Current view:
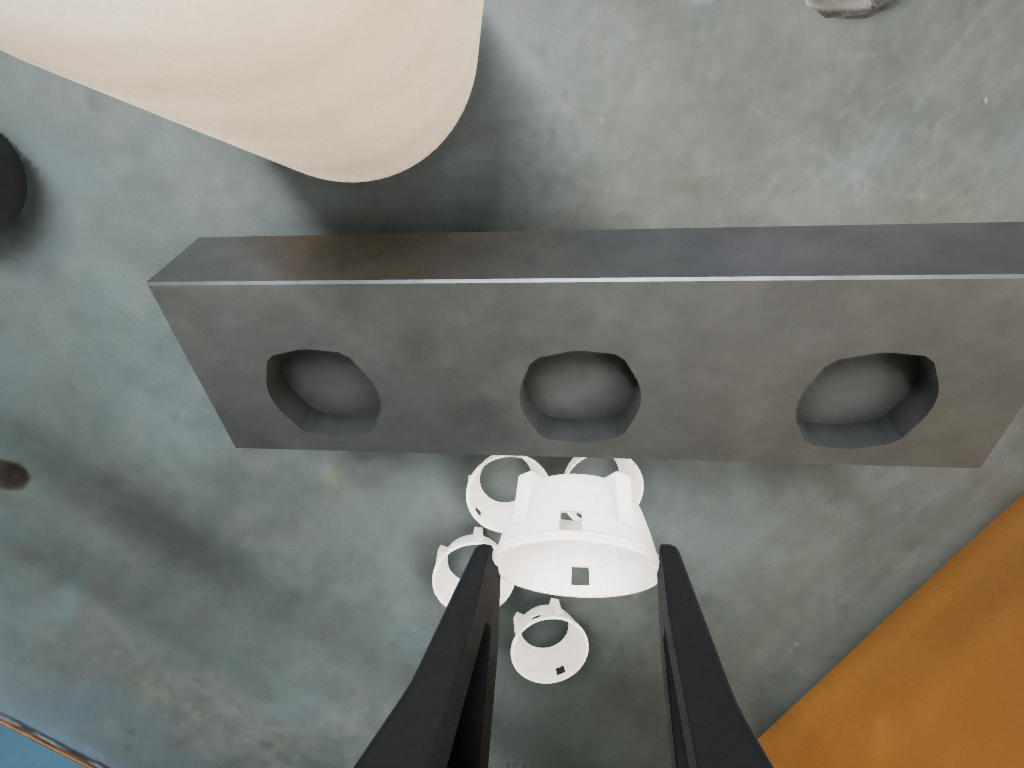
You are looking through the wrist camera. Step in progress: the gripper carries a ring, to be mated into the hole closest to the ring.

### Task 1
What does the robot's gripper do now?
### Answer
Tilt the ring's rear end 14° toward the camera, pivoting on its leading end. Then slide it straight in.
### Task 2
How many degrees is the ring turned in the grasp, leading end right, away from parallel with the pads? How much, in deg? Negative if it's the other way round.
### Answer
0
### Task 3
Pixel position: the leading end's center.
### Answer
(577, 500)
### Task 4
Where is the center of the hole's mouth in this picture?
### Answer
(579, 399)
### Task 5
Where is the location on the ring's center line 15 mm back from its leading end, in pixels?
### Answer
(575, 561)
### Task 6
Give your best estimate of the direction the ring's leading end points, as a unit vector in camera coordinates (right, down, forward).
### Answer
[0.09, -0.80, 0.59]
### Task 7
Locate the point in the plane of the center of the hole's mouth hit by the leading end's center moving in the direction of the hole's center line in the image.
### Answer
(578, 400)
